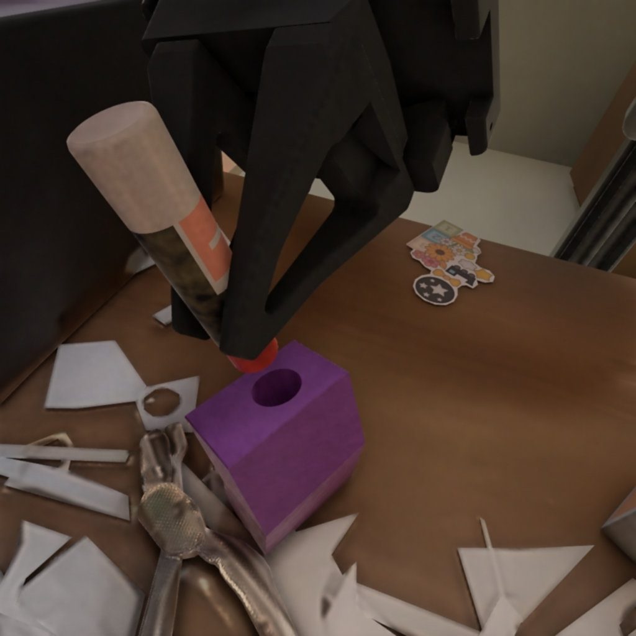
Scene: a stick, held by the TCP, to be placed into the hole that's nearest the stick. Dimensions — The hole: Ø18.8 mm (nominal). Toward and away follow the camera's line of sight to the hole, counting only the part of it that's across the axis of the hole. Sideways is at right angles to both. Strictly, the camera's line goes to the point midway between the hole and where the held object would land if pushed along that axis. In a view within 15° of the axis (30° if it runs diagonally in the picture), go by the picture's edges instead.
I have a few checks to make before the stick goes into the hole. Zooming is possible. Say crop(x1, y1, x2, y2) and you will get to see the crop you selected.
crop(120, 140, 410, 430)
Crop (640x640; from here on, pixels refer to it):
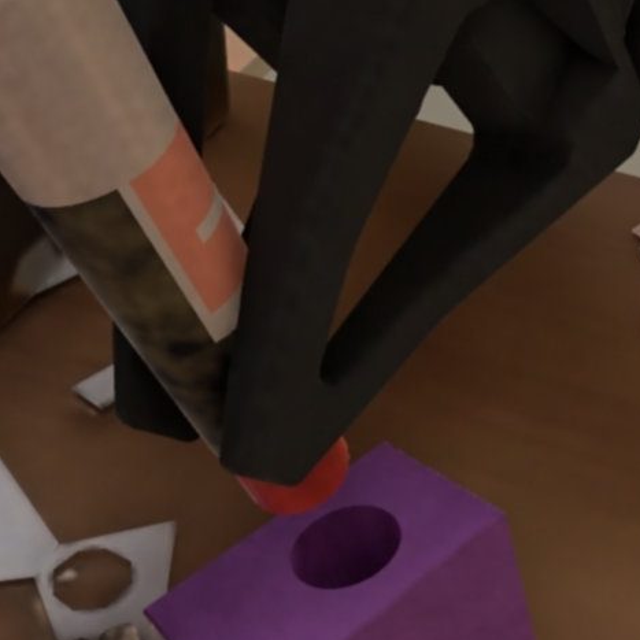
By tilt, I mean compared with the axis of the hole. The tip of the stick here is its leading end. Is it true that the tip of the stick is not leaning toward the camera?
Yes
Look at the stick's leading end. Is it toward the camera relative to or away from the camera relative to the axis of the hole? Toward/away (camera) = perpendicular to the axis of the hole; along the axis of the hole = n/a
Away
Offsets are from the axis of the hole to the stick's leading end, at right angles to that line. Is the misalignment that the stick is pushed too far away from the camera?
Yes
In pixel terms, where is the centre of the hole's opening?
(345, 545)
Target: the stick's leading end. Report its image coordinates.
(300, 471)
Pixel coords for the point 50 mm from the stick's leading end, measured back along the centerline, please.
(150, 235)
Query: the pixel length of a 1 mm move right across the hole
6.2
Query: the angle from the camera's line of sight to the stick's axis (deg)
40 deg
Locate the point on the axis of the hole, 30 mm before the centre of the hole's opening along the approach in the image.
(289, 398)
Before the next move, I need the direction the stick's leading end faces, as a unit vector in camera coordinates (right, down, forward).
[0.23, 0.61, 0.76]
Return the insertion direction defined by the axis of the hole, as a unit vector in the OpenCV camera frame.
[0.21, 0.80, 0.56]
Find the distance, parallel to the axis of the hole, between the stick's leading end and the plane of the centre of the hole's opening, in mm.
13.9 mm
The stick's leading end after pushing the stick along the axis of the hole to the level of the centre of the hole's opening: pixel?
(325, 533)
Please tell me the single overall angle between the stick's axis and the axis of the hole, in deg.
16 deg
